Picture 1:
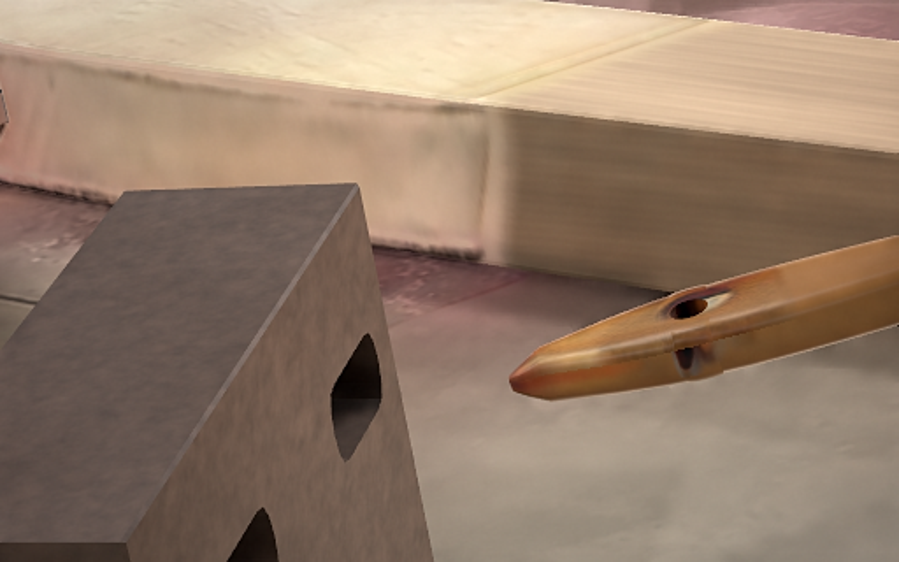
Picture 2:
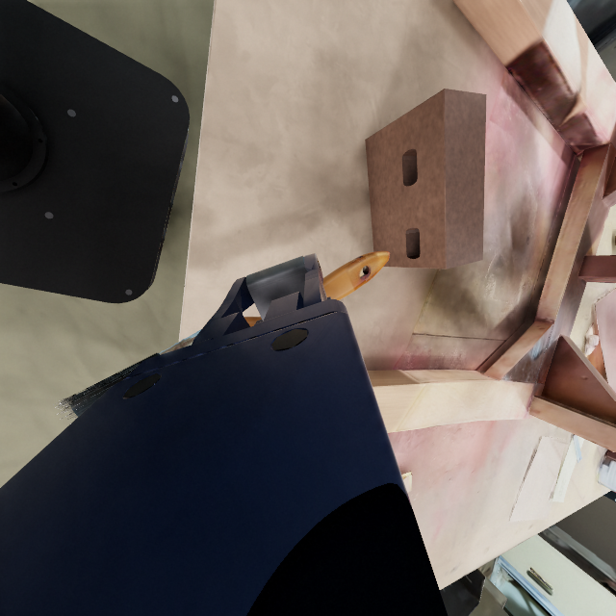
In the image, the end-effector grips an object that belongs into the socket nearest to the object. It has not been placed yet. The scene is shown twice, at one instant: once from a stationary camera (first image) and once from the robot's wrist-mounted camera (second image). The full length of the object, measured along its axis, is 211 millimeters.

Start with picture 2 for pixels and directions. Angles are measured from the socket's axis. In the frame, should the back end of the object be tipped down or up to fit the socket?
up

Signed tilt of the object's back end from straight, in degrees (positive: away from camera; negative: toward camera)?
-6.8°

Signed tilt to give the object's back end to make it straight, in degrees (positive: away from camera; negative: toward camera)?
+6.8°

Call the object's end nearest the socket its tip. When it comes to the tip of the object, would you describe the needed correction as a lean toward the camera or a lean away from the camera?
Toward

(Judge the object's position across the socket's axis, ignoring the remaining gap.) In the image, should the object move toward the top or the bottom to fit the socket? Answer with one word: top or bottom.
top
